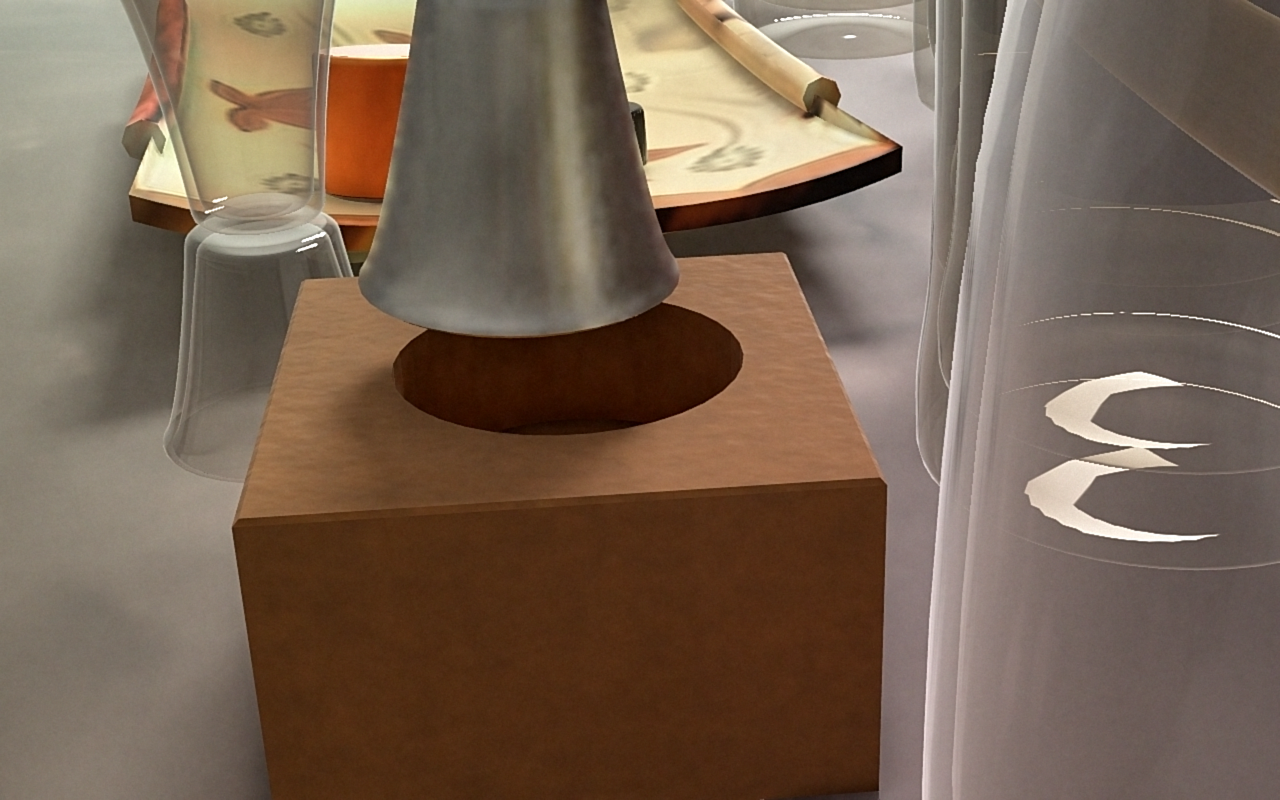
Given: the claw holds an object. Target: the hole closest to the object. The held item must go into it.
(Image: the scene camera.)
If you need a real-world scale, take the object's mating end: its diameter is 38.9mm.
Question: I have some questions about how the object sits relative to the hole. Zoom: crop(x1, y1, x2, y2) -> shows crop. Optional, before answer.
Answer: crop(200, 0, 870, 670)
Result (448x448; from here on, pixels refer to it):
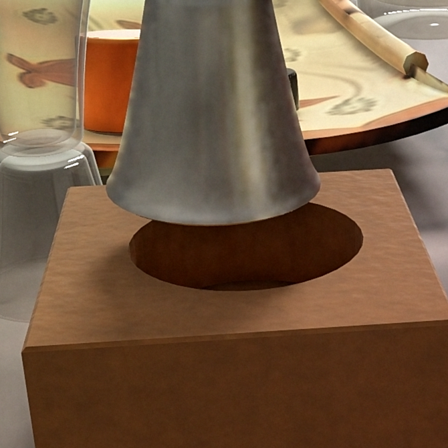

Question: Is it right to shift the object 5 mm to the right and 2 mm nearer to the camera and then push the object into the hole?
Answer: Yes. It's already straight, so go ahead.

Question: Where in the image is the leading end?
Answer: (213, 186)

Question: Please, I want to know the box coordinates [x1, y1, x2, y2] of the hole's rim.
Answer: [127, 197, 363, 291]

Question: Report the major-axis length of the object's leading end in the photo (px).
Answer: 214

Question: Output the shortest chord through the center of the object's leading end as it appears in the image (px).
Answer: 77

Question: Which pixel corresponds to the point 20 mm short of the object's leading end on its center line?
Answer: (210, 79)

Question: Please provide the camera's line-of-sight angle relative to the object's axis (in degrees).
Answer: 69

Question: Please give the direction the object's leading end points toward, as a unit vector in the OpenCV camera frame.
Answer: [0.00, 0.91, 0.42]

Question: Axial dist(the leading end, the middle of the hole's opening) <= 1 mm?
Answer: no

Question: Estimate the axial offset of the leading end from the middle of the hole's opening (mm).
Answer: 10

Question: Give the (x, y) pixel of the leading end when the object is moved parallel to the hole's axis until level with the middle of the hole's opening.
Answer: (217, 237)

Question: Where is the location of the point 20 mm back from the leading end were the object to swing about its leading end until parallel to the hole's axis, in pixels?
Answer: (206, 79)
